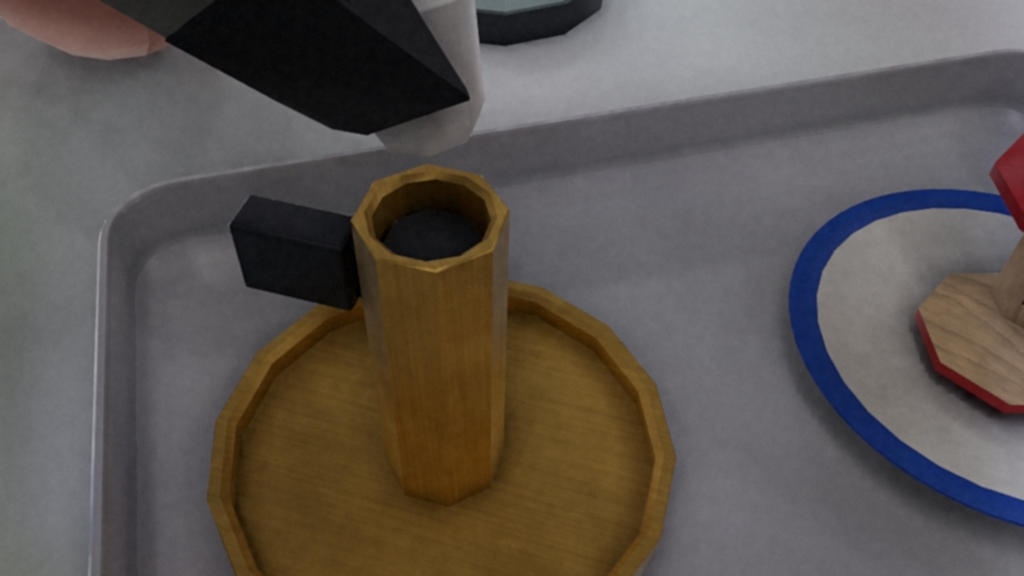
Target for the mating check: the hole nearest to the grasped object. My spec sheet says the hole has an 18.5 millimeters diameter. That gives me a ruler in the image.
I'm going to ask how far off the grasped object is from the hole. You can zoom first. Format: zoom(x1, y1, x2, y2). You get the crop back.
zoom(280, 80, 550, 350)
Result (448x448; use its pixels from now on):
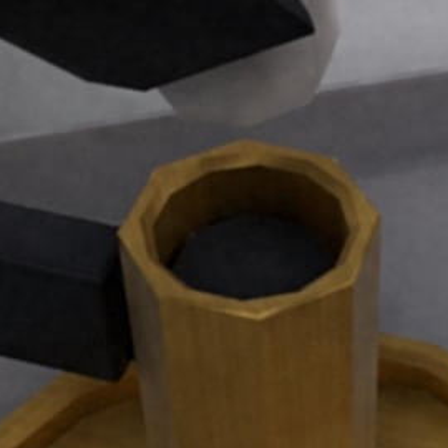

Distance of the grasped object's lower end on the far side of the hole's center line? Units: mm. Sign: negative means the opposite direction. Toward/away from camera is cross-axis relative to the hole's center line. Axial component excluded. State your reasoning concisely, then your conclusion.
Leading end at x=242, y=74, hole at x=250, y=222
Gap along the axis ≈ 17.5 mm
Pushed straight in, it lands at x=250, y=224
Its miss has a component of 2.7 px toward the camera
Scale that way ≈ 7.26 px/mm
Offset = 2.7 / 7.26 = 0.4 mm
Answer: -0.4

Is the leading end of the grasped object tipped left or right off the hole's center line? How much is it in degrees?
right, 5°

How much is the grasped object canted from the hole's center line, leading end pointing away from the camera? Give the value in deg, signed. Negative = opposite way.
-2
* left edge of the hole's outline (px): x=146, y=227
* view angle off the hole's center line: 47°
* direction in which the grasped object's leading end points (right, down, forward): [0.06, 0.69, 0.72]
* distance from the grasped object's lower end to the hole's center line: 0.4 mm
